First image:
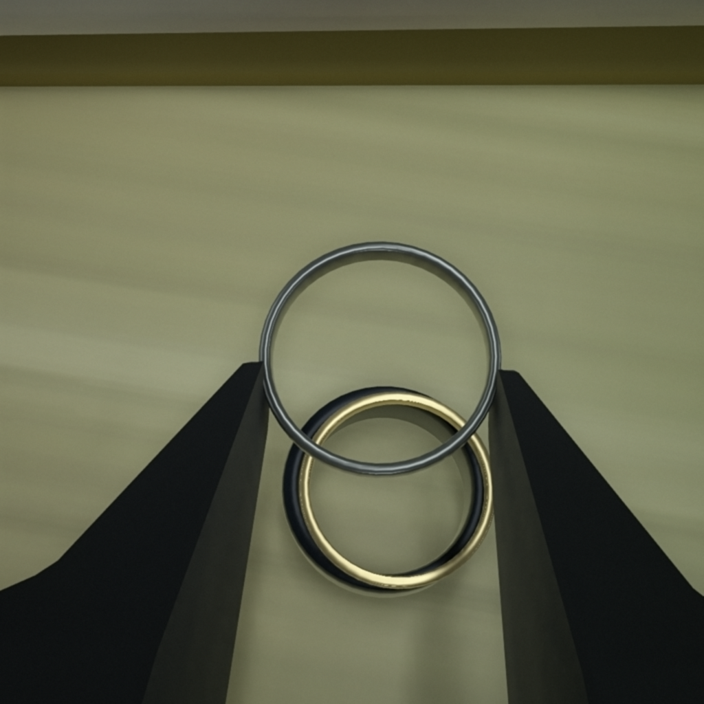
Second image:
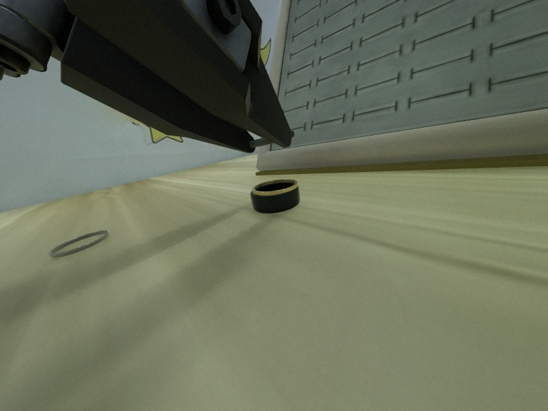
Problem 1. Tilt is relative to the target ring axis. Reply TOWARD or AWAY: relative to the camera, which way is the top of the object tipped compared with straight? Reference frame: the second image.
TOWARD
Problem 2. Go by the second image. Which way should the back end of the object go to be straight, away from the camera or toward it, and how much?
Away from the camera, 4 degrees.
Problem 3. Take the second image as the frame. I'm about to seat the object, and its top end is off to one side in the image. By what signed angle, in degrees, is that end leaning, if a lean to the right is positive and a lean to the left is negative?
-4°
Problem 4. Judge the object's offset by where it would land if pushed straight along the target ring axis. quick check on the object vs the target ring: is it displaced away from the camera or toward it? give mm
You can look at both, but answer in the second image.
away from the camera, 7.4 mm
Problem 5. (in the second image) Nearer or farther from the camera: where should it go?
nearer
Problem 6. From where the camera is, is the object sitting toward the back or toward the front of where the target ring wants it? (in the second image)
back
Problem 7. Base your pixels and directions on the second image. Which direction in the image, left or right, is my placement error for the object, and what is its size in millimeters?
Right, 2.3 mm
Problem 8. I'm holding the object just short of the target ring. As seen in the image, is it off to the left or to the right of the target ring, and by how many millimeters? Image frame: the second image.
To the right, 2.3 mm
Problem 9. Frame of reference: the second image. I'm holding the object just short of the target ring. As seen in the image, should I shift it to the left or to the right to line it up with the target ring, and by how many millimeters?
To the left, 2.3 mm
